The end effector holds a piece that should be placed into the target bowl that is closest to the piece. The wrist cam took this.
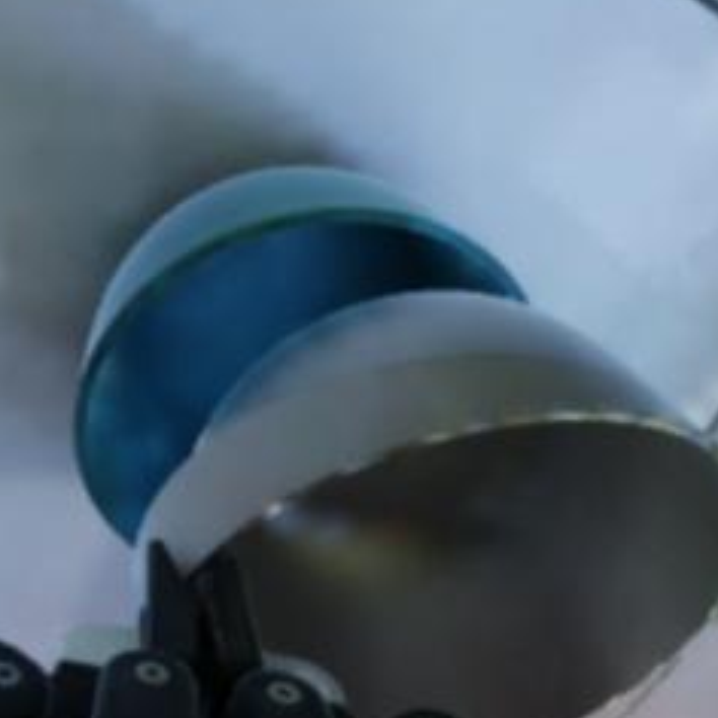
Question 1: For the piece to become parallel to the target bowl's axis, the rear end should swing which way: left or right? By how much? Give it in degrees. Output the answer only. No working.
Right, 4°

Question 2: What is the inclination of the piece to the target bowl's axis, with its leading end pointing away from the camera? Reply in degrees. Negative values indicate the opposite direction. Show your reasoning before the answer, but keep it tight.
Leading end at (391, 417)
50 mm back along its center line: (452, 595)
If it were straight, that would be at (465, 580)
The difference has a component of 10.2 px away from the camera
At about 3.09 px/mm, that's 10.2 / 3.09 = 3.3 mm
Its rear end leans asin(3.3 / 50) = 4° that way, so its leading end points towards the camera
Answer: -4

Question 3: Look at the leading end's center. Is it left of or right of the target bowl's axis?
Right

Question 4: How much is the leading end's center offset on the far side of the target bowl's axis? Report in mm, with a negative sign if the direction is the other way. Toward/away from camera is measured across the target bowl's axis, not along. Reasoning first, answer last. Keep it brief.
Leading end at (391, 417), target bowl at (319, 427)
Gap along the axis ≈ 15.0 mm
Pushed straight in, it lands at (373, 378)
Its miss has a component of 26.6 px towards the camera
Scale that way ≈ 3.15 px/mm
Offset = 26.6 / 3.15 = 8.4 mm
Answer: -8.4
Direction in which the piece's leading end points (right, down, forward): [-0.21, -0.56, 0.80]
